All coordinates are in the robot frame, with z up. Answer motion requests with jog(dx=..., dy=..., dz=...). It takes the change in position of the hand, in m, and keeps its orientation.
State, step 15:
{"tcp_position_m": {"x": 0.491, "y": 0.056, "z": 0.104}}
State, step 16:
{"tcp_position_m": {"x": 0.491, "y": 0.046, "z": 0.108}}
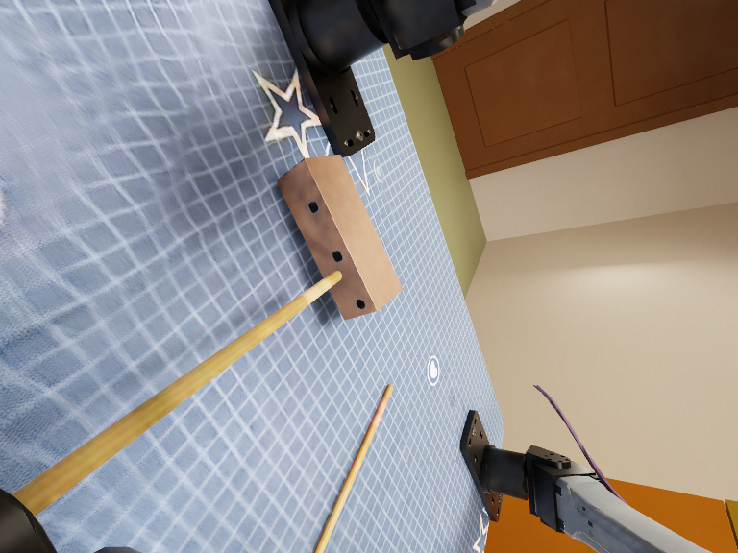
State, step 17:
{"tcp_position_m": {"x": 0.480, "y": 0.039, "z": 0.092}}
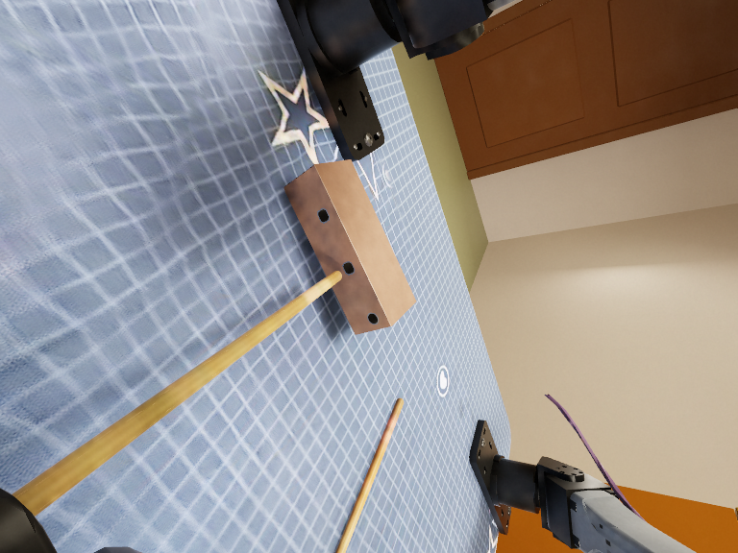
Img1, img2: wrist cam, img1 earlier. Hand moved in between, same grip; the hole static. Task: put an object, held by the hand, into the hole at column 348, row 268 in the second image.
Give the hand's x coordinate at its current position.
0.480 m

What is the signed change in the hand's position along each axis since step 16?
{"x": -0.011, "y": -0.007, "z": -0.016}
